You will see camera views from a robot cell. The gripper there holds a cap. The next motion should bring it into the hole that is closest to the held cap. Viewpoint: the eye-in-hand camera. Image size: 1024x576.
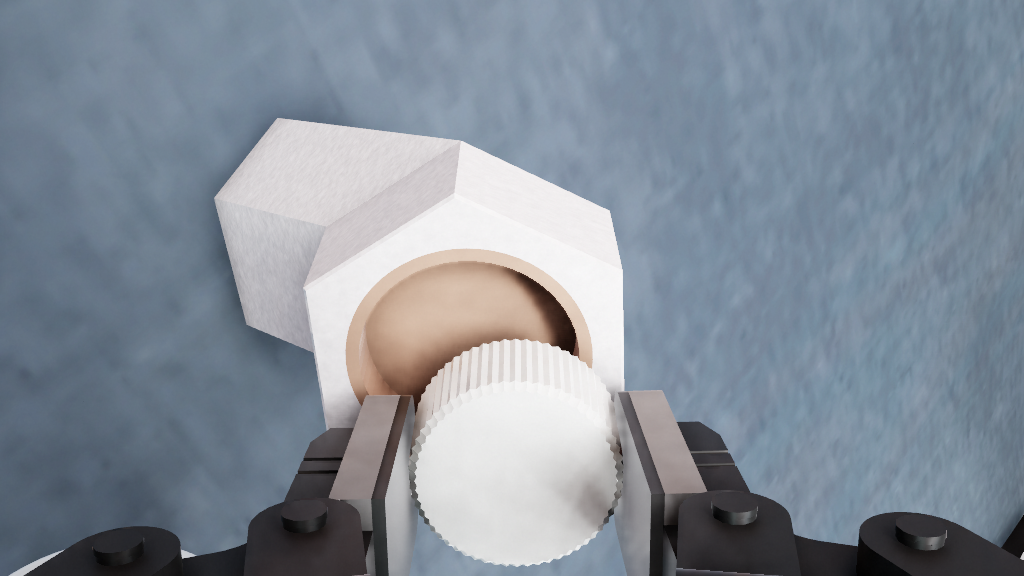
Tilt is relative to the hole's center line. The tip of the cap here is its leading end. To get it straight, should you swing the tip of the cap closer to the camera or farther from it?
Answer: closer
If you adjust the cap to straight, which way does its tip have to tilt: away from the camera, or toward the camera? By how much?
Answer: Toward the camera, 5 degrees
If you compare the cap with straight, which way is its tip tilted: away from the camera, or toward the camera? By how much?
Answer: Away from the camera, 5 degrees
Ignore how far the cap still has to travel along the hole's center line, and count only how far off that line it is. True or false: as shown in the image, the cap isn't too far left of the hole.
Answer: True
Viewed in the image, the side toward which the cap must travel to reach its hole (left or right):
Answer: Left
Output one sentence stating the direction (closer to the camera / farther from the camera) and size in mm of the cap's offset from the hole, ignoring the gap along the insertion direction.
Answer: The cap is 10.8 mm farther from the camera.
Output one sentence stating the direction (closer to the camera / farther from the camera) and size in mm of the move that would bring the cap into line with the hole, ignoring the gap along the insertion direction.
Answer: Move it 10.8 mm closer to the camera.
